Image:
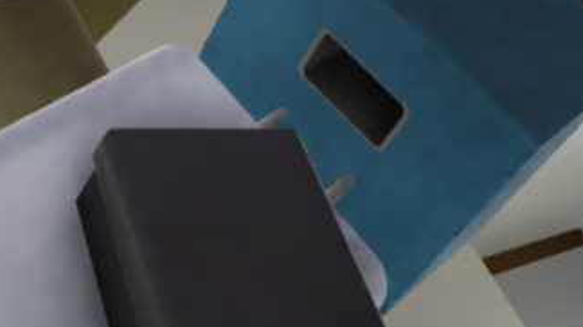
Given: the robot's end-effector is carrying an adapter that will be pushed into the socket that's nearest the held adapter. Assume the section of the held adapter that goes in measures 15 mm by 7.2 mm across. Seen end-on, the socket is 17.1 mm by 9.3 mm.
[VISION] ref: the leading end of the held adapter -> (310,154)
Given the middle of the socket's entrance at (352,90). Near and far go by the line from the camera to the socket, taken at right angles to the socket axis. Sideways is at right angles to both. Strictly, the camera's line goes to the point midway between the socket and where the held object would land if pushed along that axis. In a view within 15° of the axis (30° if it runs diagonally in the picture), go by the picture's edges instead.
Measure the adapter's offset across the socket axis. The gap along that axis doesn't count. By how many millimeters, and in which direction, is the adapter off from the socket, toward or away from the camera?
1.9 mm toward the camera
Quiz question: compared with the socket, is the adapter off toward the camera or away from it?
Toward it
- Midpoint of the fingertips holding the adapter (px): (128,261)
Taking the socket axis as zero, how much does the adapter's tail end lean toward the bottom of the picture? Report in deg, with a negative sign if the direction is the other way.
1.1
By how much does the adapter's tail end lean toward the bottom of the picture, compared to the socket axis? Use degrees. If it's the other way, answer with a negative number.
1.1
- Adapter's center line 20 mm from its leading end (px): (218,217)
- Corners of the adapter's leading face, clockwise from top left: (284,102), (358,177), (335,205), (264,132)
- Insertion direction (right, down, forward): [0.63, -0.41, 0.66]
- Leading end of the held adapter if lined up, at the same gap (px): (284,131)
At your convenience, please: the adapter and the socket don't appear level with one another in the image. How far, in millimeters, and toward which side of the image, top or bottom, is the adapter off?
Toward the bottom, 4.7 mm
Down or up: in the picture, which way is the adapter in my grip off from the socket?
down
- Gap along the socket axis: 16.9 mm
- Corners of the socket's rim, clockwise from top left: (326,31), (407,110), (377,148), (300,72)
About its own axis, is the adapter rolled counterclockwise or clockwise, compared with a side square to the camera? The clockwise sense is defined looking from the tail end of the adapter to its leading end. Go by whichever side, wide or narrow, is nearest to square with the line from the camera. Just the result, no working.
Counterclockwise
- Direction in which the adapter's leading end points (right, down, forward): [0.62, -0.43, 0.66]
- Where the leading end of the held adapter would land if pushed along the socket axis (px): (377,111)
